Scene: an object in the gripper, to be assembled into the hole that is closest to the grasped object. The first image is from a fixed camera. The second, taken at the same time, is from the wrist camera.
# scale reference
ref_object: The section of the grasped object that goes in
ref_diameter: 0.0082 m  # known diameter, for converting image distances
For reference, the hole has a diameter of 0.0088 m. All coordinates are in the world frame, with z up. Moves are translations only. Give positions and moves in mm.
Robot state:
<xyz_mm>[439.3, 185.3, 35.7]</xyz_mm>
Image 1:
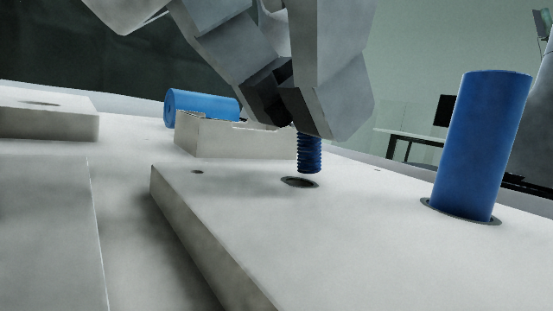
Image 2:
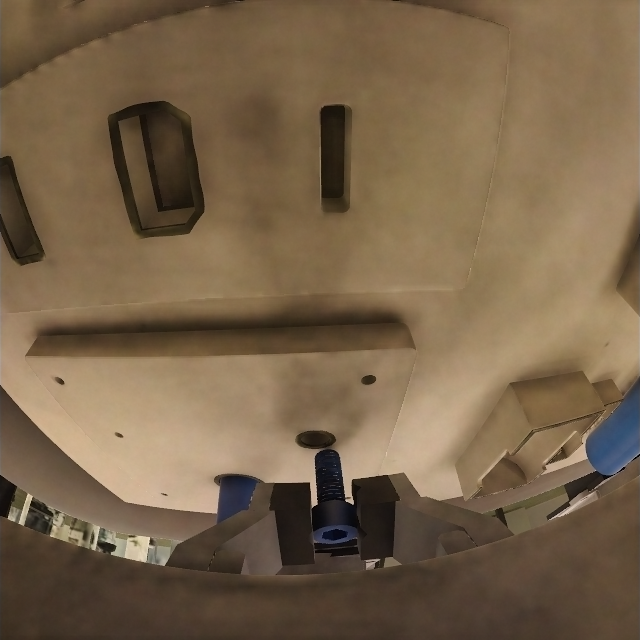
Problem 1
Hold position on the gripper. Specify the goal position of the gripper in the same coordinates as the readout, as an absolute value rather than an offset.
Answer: [439.3, 185.3, 35.7]
